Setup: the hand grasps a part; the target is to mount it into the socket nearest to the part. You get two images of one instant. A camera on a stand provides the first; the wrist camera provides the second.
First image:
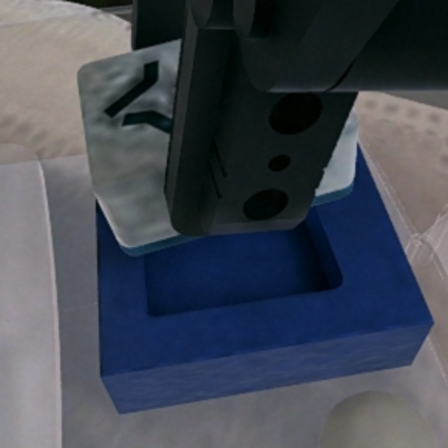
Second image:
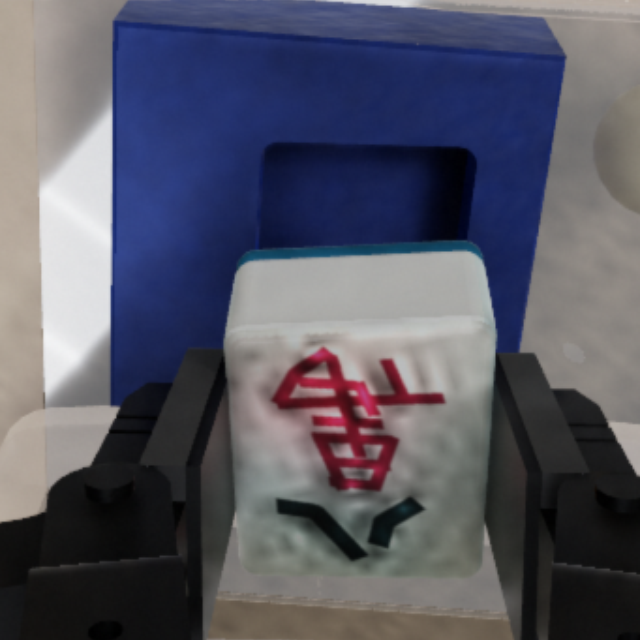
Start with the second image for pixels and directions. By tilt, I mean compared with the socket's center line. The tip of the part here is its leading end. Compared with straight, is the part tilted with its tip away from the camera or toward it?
It's tilted with its tip toward the camera.

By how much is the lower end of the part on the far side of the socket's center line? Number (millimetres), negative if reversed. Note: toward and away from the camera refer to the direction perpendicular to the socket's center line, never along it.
+2.2

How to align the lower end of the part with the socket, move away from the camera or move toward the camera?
Toward

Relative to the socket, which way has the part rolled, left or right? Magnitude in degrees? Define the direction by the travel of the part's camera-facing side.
Left, 5°

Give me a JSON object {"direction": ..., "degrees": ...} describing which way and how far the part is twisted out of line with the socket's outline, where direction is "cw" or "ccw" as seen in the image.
{"direction": "ccw", "degrees": 5}

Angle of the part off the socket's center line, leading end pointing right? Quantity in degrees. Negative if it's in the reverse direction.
0

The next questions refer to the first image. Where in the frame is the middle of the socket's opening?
(233, 239)

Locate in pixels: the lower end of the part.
(220, 164)

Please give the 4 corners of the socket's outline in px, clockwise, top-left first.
(133, 198), (308, 174), (345, 287), (142, 318)

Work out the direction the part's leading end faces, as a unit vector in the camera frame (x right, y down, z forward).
[0.11, 0.58, 0.81]

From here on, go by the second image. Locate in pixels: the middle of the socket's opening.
(358, 266)

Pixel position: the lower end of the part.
(359, 366)

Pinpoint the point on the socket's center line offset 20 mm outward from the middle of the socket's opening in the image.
(358, 330)

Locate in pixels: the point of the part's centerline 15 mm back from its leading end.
(359, 439)

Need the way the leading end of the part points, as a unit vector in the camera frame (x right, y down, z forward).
[0.03, -0.45, 0.89]

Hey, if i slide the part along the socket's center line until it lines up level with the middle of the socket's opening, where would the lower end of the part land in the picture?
(358, 277)

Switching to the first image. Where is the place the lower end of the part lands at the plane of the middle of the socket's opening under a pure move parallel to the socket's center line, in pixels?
(224, 242)

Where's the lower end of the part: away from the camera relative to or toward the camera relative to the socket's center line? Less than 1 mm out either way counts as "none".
none

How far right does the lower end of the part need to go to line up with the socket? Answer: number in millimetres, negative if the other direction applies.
+2.1
